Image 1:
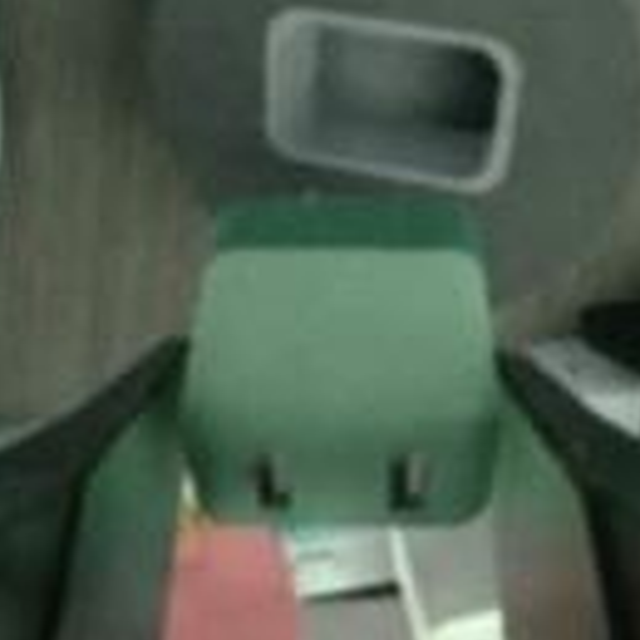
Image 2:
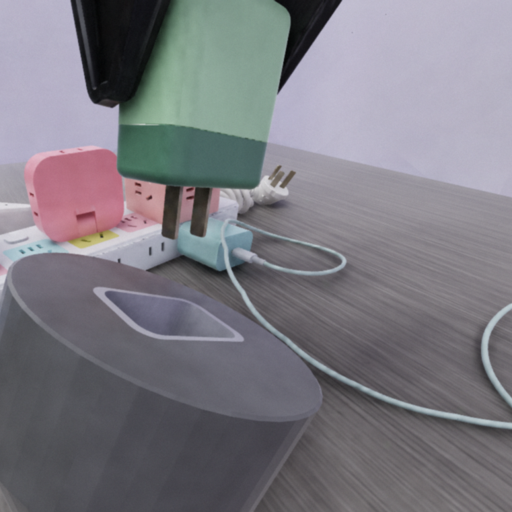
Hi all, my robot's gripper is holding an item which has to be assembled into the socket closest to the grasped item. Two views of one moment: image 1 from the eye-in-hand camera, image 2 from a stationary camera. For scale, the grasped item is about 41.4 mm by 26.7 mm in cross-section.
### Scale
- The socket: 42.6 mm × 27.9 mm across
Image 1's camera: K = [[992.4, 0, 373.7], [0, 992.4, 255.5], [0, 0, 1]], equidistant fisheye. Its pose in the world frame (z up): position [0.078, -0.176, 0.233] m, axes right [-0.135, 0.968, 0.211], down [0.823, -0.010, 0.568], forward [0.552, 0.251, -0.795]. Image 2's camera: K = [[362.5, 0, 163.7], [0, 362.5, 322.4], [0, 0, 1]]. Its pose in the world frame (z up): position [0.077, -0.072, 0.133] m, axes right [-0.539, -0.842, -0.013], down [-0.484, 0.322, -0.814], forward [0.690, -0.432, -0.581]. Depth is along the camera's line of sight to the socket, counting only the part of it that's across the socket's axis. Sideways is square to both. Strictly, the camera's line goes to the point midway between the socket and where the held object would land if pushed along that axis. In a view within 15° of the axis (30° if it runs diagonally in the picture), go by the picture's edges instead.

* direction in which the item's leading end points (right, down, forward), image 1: [0.00, -0.64, 0.77]
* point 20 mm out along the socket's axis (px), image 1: [358, 145]
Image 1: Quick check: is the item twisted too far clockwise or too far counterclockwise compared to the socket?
counterclockwise
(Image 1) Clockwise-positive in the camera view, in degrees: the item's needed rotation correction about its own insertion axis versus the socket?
2.8°
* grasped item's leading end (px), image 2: [183, 236]
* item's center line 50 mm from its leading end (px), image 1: [341, 418]
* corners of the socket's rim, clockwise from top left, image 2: [97, 288], [189, 301], [241, 338], [148, 334]
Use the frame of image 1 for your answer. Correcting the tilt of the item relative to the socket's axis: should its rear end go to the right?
no
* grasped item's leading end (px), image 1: [348, 200]
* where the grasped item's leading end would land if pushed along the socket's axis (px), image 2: [157, 302]
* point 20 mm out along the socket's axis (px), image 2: [198, 257]
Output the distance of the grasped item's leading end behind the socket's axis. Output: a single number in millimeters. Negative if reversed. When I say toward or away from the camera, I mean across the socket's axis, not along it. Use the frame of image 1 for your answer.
9
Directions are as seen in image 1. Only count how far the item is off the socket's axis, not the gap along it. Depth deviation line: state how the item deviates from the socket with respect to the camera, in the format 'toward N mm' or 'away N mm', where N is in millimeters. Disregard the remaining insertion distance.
away 9 mm
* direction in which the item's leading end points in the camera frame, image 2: [-0.10, 0.91, 0.41]
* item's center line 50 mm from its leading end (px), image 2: [206, 47]
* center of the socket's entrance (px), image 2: [173, 314]
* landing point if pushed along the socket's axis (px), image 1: [381, 144]
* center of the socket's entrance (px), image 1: [386, 101]
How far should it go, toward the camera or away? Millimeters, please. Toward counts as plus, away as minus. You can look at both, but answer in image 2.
+7 mm
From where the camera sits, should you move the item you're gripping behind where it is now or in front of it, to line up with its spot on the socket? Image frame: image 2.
In front
